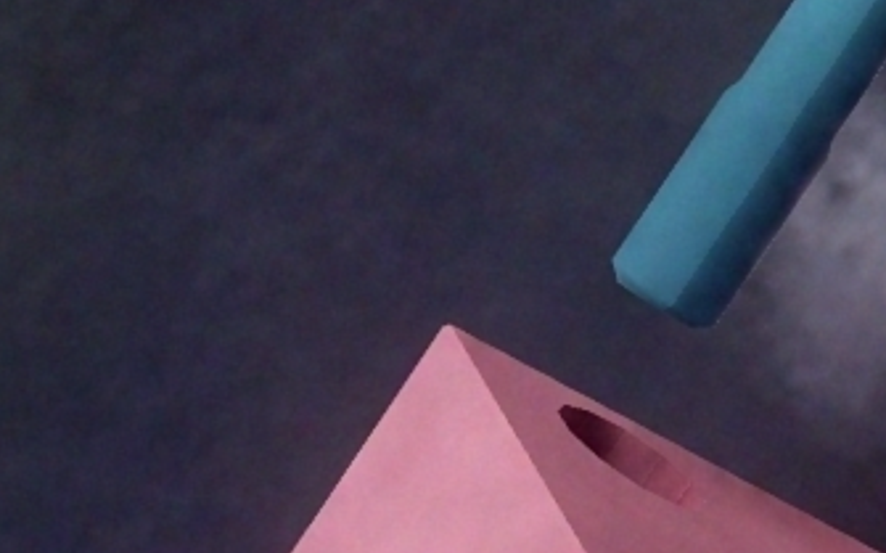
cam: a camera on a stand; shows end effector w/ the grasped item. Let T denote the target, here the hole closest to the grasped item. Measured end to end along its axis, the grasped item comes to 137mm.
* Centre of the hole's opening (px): (631, 457)
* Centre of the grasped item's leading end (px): (654, 306)
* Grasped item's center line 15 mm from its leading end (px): (750, 164)
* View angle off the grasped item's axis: 89°
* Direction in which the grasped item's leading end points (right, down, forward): [-0.55, 0.82, 0.16]
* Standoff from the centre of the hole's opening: 10.8 mm
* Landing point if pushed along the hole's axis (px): (587, 403)
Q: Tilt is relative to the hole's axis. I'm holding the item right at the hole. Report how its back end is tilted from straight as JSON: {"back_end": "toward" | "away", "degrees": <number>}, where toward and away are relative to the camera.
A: {"back_end": "away", "degrees": 9}
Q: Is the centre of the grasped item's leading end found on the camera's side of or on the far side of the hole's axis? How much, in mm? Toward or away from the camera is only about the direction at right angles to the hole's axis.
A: 7.6 mm to the far side
